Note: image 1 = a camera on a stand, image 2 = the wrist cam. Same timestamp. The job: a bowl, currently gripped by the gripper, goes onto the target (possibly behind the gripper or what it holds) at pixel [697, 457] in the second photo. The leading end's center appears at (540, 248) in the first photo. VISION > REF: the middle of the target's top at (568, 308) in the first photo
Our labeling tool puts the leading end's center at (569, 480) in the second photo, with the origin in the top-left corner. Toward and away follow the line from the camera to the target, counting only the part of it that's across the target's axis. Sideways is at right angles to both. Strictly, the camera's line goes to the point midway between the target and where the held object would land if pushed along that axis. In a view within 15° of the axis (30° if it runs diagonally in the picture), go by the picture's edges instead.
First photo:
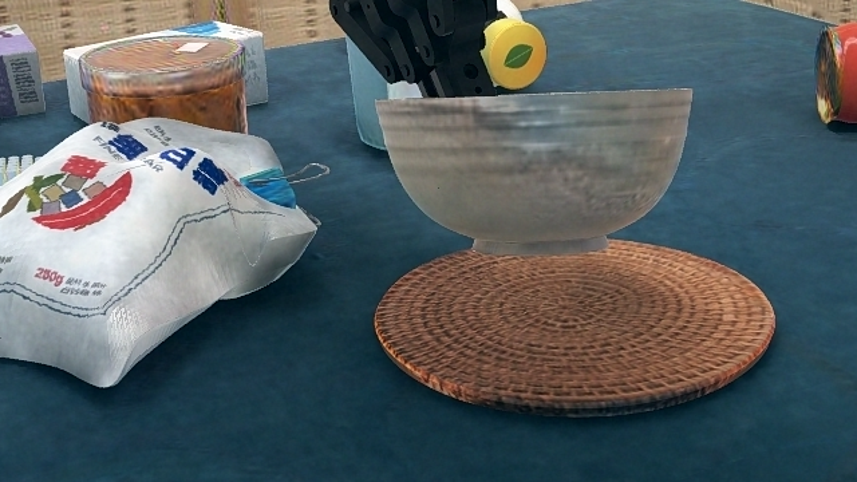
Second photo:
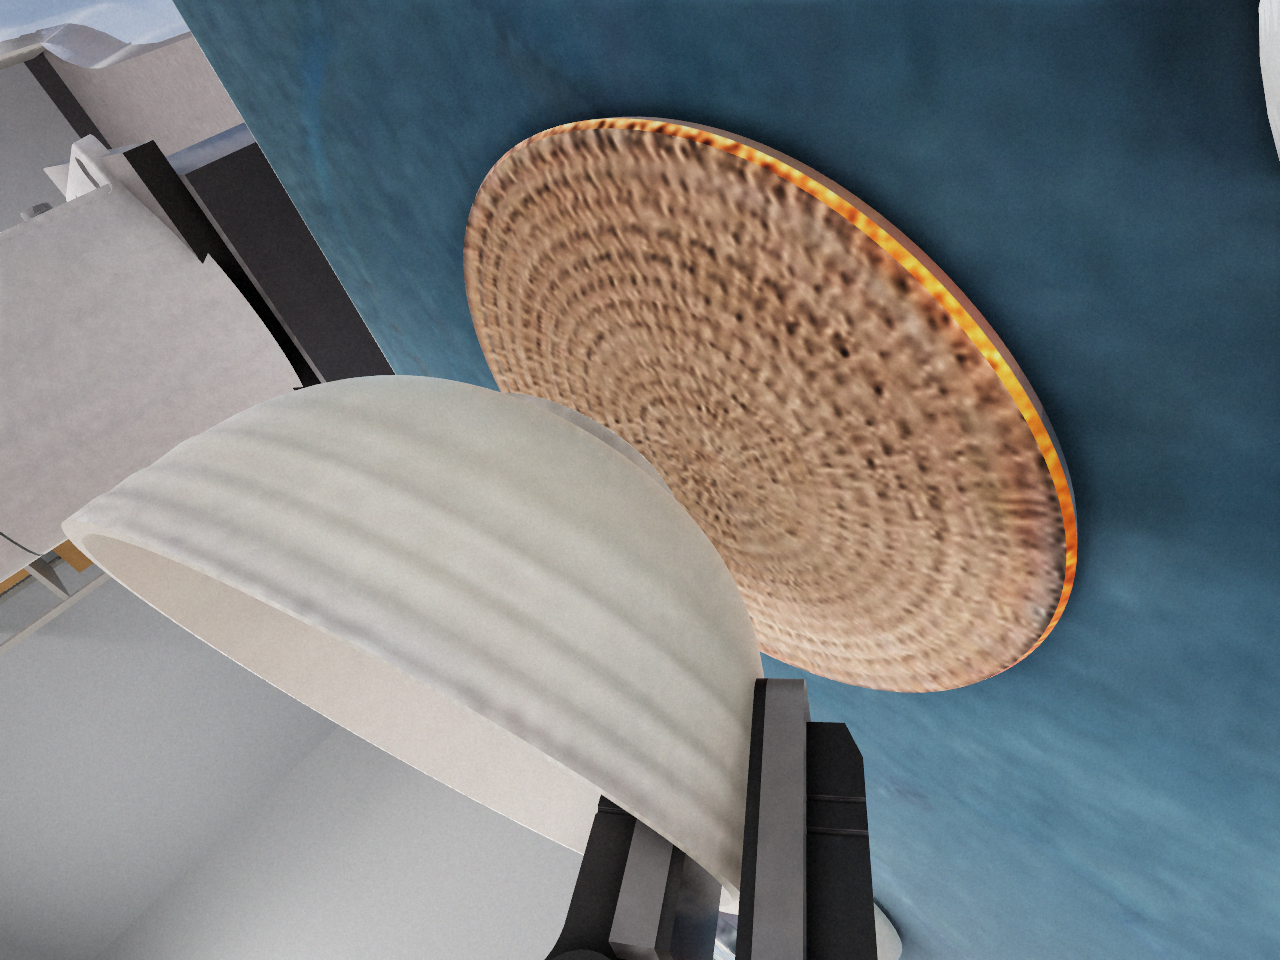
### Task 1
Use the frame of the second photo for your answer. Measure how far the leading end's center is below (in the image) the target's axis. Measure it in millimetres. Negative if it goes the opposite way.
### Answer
-16

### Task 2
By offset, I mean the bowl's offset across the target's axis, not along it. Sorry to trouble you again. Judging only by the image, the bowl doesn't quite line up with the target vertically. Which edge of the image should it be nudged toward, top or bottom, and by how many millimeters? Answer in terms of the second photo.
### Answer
Bottom, 16 mm

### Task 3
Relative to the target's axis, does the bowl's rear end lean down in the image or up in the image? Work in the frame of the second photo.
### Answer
Down

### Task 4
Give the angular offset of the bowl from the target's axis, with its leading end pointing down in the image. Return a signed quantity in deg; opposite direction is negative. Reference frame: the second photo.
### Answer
-14

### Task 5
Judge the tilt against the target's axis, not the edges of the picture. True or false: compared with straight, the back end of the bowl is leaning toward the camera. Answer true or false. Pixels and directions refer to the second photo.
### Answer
true

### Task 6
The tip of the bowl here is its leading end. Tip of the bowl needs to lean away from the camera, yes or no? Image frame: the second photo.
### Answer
No
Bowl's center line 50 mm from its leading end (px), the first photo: (536, 113)
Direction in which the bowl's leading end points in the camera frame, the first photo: [0.04, 0.99, 0.10]
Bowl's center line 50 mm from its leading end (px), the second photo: (433, 700)
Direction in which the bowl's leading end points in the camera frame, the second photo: [0.42, -0.75, 0.51]
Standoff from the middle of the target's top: 31 mm
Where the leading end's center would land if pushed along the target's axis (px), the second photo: (660, 396)
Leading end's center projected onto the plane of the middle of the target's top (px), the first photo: (541, 323)

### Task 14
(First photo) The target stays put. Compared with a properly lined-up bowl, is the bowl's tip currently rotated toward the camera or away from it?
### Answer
The tip is rotated 15° toward the camera.

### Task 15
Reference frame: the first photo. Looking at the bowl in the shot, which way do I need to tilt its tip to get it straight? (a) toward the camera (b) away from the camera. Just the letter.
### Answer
b
